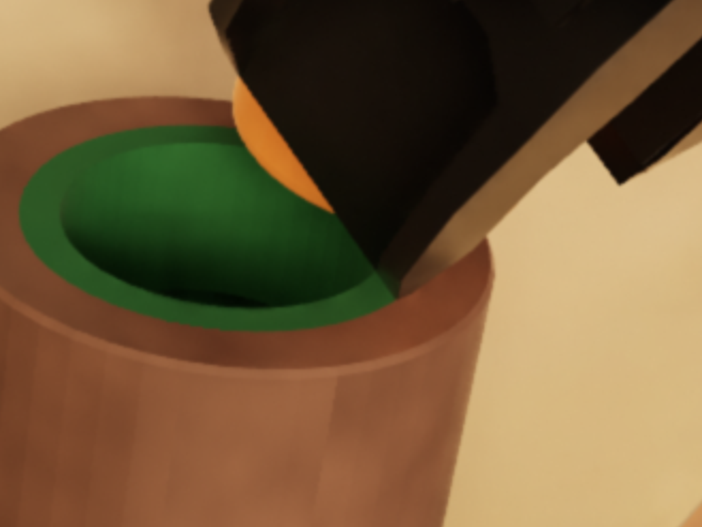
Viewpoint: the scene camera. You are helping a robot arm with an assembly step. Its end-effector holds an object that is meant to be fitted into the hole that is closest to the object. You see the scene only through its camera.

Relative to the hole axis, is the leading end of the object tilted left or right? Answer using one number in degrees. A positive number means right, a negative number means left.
-9.4

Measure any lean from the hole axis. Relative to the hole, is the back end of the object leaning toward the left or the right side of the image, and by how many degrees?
Toward the right side, 9.4 degrees

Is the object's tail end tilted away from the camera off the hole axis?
No

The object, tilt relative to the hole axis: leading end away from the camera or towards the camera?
Away

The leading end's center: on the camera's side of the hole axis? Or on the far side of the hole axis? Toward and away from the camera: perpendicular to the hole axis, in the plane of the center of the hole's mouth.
Far side

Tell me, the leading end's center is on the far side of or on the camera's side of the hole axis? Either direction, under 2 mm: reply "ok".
Far side

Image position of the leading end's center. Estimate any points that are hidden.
[375, 141]

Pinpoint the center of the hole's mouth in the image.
[221, 220]

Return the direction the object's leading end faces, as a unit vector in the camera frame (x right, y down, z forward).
[-0.29, 0.77, 0.57]

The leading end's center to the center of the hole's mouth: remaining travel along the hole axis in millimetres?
5.3 mm

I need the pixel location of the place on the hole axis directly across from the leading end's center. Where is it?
[230, 165]

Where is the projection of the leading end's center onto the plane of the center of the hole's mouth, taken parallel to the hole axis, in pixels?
[366, 195]
